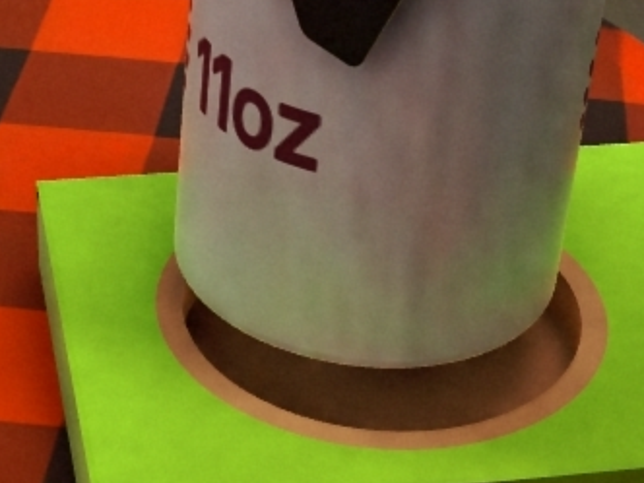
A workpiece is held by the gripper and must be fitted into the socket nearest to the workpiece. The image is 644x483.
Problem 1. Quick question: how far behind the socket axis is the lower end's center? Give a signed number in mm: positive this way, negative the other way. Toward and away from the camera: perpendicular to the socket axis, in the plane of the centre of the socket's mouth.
12
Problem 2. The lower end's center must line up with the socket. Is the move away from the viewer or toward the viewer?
Toward
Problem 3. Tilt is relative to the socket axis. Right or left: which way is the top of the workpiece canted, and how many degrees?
Right, 2 degrees
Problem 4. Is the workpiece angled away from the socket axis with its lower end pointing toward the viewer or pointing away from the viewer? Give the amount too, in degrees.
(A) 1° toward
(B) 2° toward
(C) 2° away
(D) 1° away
B
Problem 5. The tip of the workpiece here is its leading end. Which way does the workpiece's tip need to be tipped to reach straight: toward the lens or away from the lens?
Away from the lens, by 2°.
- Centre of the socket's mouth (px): (381, 304)
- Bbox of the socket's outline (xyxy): [182, 197, 581, 430]
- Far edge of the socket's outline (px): (389, 197)
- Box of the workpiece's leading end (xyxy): [177, 169, 548, 373]
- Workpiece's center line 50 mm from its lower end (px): (387, 53)
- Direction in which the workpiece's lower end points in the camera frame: [-0.07, 0.84, 0.54]
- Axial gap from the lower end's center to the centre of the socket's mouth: 2 mm
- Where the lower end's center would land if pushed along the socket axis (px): (363, 271)
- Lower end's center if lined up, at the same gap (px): (382, 296)
